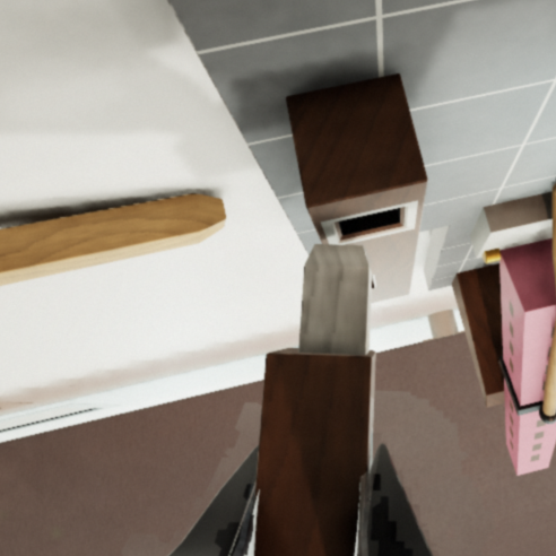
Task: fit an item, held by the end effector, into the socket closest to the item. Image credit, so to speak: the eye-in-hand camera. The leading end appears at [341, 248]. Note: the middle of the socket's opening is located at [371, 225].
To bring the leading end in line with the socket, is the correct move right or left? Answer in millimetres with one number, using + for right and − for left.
+5.6
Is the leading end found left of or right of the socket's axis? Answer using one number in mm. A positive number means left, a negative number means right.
+5.6
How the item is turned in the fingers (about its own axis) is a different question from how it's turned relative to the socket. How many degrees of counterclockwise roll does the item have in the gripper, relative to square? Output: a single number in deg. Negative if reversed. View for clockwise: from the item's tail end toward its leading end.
+0.4
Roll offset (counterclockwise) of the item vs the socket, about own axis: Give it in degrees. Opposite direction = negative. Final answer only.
+1.0
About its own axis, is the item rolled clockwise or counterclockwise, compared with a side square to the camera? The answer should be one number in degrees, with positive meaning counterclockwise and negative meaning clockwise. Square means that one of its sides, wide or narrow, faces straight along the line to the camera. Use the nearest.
+4.9
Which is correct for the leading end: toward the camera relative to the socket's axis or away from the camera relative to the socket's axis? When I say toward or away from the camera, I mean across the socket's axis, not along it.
toward
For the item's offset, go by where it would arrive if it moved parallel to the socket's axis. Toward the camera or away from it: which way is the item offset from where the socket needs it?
Toward
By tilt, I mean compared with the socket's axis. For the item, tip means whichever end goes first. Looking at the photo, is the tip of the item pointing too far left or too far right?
It's pointing too far right.
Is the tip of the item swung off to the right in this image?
Yes.
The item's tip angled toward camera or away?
toward
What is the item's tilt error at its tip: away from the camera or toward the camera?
The tip is off by 6.7° toward the camera.
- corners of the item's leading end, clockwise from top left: [310, 243], [366, 245], [368, 252], [318, 250]
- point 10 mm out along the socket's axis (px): [384, 284]
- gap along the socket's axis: 3.3 mm
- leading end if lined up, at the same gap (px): [375, 244]
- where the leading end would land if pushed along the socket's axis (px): [337, 228]
